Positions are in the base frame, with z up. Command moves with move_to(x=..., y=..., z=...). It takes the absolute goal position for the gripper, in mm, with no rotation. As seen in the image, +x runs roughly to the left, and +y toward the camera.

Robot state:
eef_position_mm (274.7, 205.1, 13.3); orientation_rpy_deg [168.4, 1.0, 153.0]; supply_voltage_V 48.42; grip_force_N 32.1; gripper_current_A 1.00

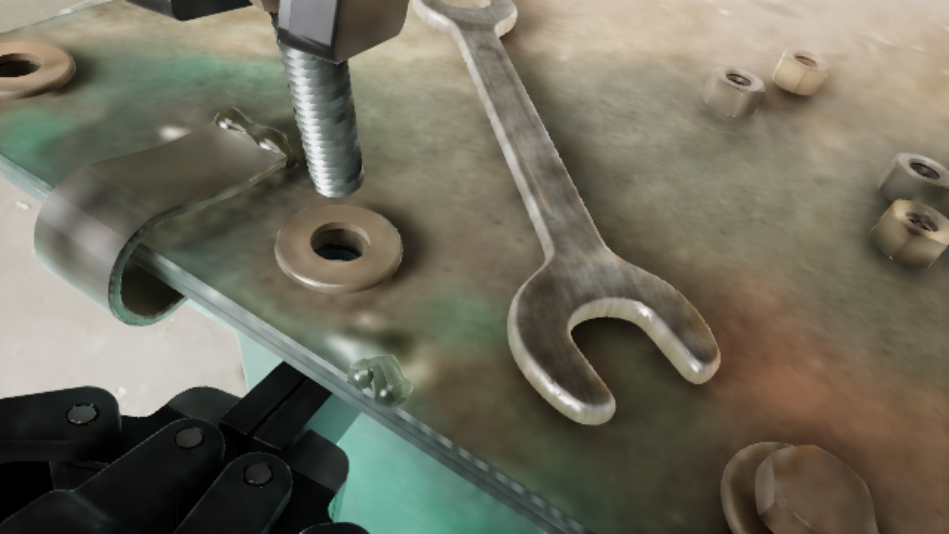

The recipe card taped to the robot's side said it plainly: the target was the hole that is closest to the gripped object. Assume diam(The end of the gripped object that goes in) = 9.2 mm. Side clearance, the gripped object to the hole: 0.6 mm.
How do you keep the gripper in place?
move_to(x=274.7, y=205.1, z=13.3)
